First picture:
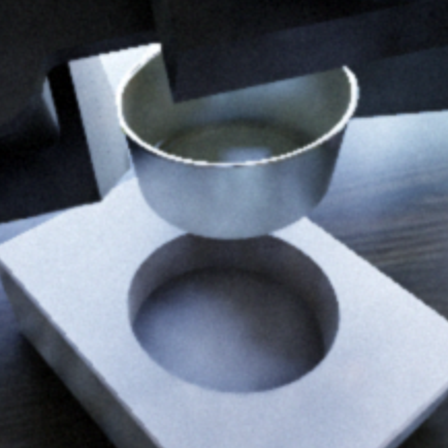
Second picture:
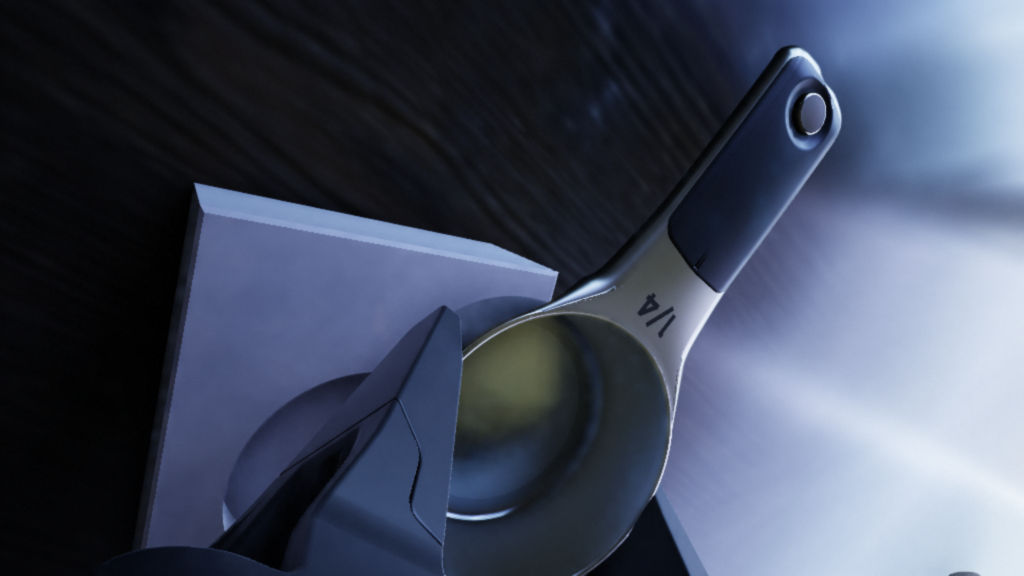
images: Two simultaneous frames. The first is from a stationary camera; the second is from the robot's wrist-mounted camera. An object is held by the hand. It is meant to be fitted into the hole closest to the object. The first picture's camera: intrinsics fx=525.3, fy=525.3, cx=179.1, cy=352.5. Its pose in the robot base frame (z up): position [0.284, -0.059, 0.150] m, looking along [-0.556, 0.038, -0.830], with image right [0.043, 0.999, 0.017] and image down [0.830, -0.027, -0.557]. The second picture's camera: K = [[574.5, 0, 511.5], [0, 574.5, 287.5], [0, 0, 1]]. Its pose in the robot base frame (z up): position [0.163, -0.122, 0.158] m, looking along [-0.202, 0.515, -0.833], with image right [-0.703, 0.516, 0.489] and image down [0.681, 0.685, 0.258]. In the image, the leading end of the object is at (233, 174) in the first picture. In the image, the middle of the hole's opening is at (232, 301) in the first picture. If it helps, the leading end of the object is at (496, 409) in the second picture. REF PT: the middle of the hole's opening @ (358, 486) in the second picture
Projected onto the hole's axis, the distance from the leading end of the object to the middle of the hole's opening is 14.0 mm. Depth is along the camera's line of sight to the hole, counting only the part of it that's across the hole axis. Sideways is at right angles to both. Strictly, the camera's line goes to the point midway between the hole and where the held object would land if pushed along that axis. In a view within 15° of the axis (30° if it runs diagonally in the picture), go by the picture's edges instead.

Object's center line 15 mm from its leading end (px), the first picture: (233, 127)
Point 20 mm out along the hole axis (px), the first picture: (241, 248)
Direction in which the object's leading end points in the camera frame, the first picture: [0.09, 0.55, 0.83]
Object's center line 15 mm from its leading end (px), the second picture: (526, 436)
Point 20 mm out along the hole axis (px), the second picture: (384, 538)
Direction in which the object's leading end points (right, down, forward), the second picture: [-0.43, -0.19, 0.88]
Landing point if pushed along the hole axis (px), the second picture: (470, 385)
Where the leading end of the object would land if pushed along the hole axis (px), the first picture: (228, 212)

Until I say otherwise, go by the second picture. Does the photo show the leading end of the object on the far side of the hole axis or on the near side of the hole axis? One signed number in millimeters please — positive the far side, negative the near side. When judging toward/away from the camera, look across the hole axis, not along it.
-3

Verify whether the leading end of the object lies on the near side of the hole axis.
Yes

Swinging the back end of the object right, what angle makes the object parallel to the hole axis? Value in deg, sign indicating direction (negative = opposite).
1

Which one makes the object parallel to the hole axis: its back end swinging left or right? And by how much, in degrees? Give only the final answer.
1° right

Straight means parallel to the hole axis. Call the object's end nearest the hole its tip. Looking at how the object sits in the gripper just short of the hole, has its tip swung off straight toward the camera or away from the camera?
Its tip has swung 6° away from the camera.
